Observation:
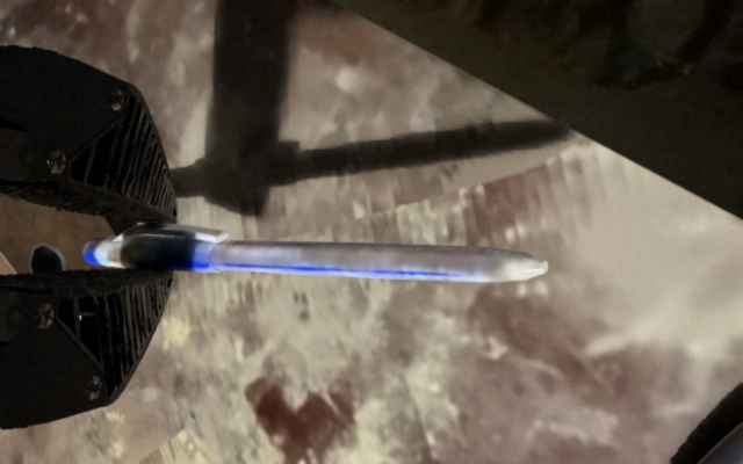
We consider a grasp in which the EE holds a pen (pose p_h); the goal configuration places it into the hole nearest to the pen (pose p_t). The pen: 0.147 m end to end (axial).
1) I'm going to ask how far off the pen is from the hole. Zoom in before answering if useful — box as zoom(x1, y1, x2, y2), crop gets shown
zoom(0, 160, 190, 350)
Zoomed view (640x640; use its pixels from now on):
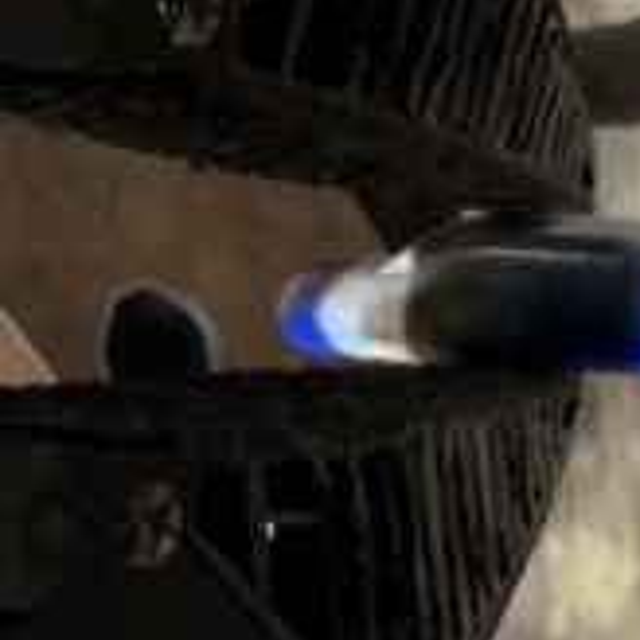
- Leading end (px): (314, 303)
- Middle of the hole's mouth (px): (160, 348)

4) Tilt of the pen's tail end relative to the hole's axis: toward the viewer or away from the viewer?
Toward
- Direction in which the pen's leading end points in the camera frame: [-0.79, -0.01, 0.61]
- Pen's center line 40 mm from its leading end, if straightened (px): (618, 186)

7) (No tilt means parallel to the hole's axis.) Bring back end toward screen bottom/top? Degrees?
Toward screen top, 13°

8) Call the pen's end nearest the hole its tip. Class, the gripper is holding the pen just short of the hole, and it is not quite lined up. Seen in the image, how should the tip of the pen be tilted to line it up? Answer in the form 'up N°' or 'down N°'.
down 13°

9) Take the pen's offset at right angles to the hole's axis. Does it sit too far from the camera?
Yes.

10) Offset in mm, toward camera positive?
-3 mm
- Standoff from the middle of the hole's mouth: 19 mm
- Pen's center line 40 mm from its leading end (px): (587, 315)
